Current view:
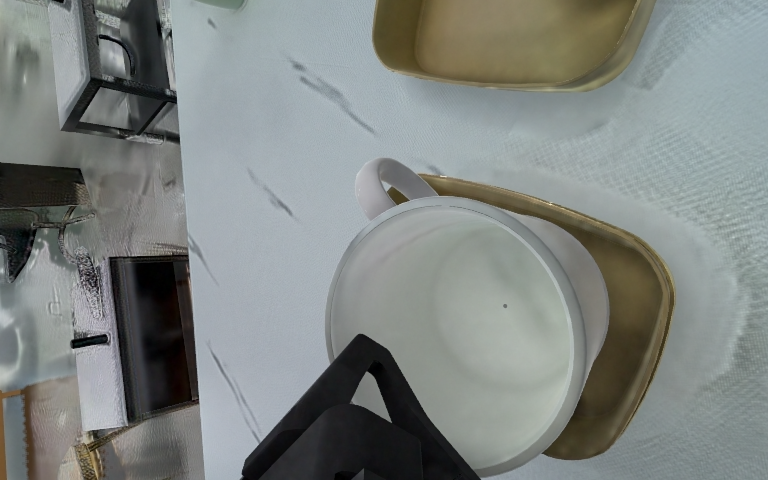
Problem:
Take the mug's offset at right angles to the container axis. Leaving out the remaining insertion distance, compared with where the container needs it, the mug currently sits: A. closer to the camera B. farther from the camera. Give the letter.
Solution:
A

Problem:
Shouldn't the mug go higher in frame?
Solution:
Yes

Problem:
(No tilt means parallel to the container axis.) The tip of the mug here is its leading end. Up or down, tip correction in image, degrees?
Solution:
Down 2.3°

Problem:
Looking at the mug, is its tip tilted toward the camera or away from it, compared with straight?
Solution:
away

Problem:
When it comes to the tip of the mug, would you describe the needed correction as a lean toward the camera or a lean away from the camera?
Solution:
Toward

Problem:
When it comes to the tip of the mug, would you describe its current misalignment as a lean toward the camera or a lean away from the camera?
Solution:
Away
